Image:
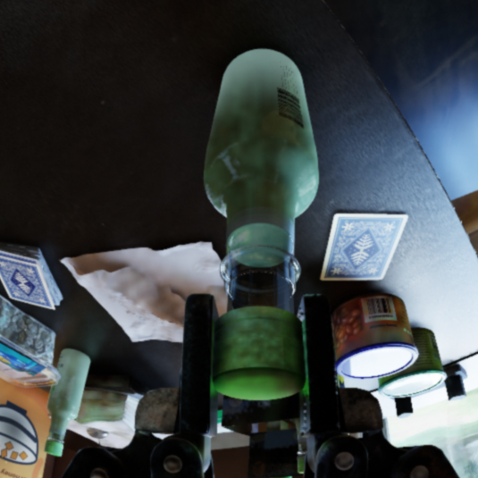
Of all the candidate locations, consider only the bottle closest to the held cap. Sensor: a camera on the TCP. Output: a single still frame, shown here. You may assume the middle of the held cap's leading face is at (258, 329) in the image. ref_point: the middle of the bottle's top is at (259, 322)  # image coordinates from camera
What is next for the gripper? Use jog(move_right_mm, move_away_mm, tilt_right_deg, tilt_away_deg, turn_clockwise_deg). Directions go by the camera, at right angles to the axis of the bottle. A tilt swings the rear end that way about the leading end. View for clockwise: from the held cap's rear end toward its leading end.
jog(0.2, 0.0, -1, 0, 0)
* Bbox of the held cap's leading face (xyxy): [213, 305, 303, 348]
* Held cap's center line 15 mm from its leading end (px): (258, 377)
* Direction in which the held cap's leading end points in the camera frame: [0.00, -0.68, 0.73]
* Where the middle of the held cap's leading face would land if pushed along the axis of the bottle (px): (258, 322)
